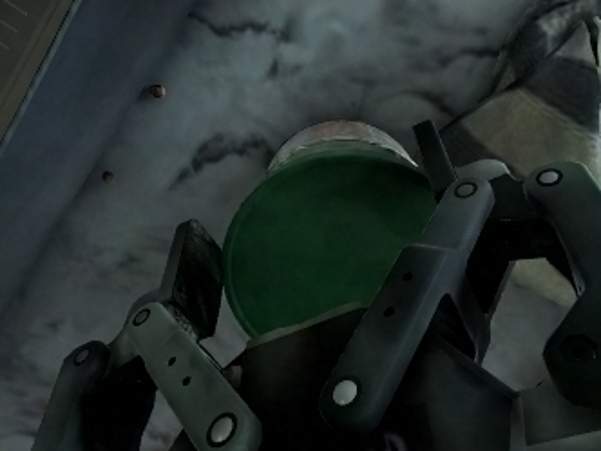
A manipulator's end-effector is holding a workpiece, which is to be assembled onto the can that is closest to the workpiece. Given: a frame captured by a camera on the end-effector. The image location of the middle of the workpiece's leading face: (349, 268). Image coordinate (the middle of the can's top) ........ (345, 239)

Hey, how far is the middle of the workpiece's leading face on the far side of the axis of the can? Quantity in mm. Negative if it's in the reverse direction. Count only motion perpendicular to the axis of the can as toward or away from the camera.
+1

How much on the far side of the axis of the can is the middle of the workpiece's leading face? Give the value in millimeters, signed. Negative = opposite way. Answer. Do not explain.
+1

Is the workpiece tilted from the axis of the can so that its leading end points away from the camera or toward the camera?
Toward

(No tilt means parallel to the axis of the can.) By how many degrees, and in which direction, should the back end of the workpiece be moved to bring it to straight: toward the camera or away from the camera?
7°, toward the camera

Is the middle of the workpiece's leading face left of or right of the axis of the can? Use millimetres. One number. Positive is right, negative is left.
+1
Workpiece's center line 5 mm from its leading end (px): (349, 275)
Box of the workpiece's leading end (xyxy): [225, 149, 477, 369]
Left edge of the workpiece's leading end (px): (226, 275)
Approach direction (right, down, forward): [0.00, -0.23, 0.97]
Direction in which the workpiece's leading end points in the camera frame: [0.06, -0.36, 0.93]
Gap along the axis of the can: 30 mm
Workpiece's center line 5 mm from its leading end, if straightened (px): (350, 274)
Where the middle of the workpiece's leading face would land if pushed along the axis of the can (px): (346, 240)
